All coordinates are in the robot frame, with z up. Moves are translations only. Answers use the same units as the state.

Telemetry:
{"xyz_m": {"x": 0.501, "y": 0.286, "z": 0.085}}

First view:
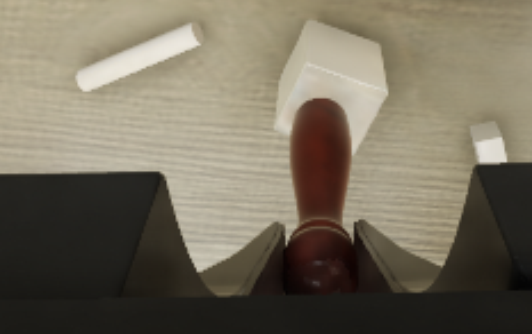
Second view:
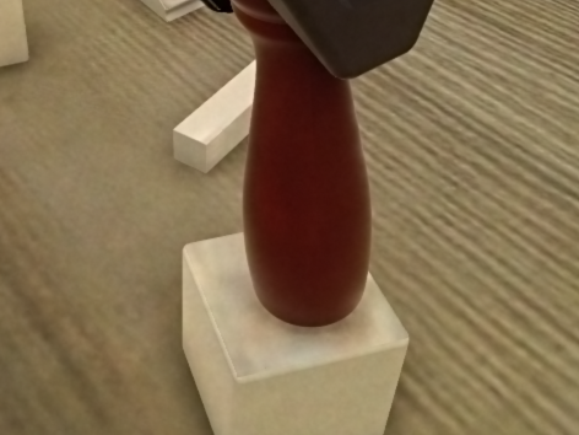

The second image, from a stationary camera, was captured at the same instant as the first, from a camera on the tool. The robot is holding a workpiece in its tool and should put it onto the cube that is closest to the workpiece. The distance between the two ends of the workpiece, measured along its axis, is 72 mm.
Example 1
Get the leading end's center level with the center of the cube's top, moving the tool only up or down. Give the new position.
{"x": 0.501, "y": 0.286, "z": 0.082}
